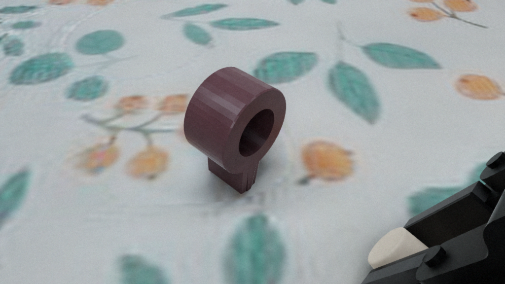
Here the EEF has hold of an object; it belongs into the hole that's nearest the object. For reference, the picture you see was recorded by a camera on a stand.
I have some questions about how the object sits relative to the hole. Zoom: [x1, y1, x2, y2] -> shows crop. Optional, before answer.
[190, 14, 460, 284]
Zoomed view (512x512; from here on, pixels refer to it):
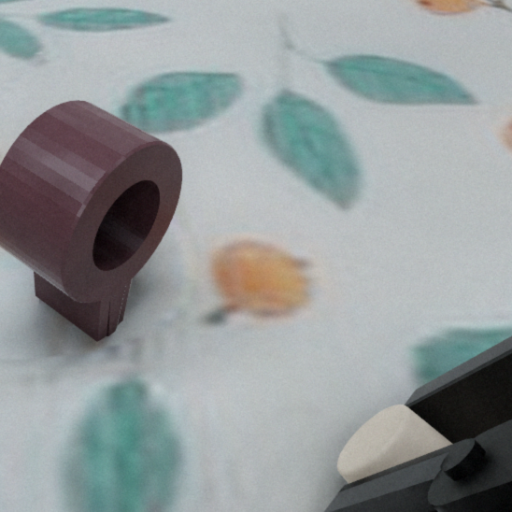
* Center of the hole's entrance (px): (127, 226)
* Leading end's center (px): (370, 436)
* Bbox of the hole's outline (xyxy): [92, 180, 159, 270]
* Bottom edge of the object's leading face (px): (336, 470)
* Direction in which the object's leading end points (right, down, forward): [-0.70, -0.70, 0.14]
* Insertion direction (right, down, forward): [-0.75, -0.48, 0.45]
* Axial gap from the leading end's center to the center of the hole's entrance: 55 mm
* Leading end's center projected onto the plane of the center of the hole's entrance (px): (125, 274)
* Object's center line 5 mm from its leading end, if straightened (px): (398, 455)

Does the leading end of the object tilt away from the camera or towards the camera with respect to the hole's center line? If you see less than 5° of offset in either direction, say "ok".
Towards

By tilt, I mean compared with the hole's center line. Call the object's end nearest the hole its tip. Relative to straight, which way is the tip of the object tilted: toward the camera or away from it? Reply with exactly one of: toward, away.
toward

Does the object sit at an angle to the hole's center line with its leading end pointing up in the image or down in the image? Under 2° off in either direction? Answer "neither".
Up

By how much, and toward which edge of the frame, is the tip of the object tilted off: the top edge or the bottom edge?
12° toward the top edge

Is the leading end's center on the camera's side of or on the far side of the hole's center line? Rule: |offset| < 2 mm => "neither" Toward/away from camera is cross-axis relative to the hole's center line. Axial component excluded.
Far side

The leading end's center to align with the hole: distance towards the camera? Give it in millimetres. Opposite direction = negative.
11

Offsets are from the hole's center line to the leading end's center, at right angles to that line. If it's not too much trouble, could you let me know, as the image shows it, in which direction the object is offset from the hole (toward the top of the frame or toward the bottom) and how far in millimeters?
Toward the bottom of the frame, 8 mm

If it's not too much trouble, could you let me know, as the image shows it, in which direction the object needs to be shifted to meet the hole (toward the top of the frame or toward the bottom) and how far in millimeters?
Toward the top of the frame, 8 mm
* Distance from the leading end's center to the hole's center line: 14 mm
